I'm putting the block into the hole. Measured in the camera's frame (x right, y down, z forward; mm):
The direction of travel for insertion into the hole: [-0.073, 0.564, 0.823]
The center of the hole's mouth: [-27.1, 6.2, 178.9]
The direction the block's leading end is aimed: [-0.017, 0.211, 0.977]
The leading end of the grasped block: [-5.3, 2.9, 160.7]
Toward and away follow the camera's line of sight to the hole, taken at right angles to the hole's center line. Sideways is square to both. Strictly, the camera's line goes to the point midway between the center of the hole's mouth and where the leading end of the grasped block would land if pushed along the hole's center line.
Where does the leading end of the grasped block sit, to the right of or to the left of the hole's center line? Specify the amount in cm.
2.0 cm right
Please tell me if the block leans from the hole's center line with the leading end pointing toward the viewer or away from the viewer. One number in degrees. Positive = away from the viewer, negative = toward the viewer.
22
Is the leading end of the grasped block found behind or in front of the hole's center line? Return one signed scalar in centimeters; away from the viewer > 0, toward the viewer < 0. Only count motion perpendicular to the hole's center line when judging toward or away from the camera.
-0.9
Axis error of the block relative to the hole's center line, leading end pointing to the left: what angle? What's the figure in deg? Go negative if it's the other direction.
-4
